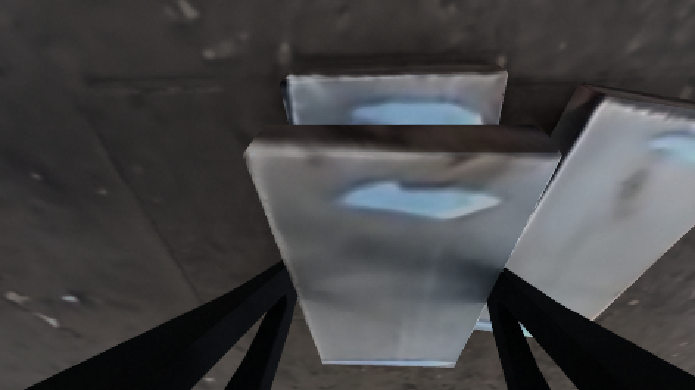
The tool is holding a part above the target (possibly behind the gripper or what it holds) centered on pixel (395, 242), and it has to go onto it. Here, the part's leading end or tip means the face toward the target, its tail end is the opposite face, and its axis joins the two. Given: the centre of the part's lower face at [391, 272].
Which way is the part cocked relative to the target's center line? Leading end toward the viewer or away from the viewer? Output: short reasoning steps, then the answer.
Leading end at [391, 272]
10 mm back along its center line: [390, 294]
If it were straight, that would be at [390, 292]
The difference has a component of 1.7 px away from the viewer
At about 1.44 px/mm, that's 1.7 / 1.44 = 1.2 mm
Its tail end leans asin(1.2 / 10) = 7° that way, so its leading end points toward the viewer
=> Toward
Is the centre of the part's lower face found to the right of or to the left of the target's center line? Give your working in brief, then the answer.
Leading end at [391, 272], target at [395, 242]
Gap along the axis ≈ 14.8 mm
Pushed straight on, it lands at [391, 248]
Its miss has a component of 3.7 px to the left
Scale that way ≈ 2.05 px/mm
Offset = 3.7 / 2.05 = 1.8 mm
=> Left
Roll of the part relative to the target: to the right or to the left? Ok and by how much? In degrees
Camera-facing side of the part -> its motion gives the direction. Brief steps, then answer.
Across its leading end, its midline runs from [304, 269] to [477, 275]
Matched to the target, that would run from [305, 272] to [478, 273]
So it's rolled about 3° to the right
=> Right, 3°
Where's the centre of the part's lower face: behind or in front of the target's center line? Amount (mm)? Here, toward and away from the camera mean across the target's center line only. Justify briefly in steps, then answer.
Leading end at [391, 272], target at [395, 242]
Gap along the axis ≈ 14.8 mm
Pushed straight on, it lands at [391, 248]
Its miss has a component of 5.6 px away from the viewer
Scale that way ≈ 1.43 px/mm
Offset = 5.6 / 1.43 = 3.9 mm
=> Behind, 3.9 mm
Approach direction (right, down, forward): [0.01, -0.56, 0.83]
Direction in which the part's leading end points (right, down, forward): [0.03, -0.65, 0.76]
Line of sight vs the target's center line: 46°
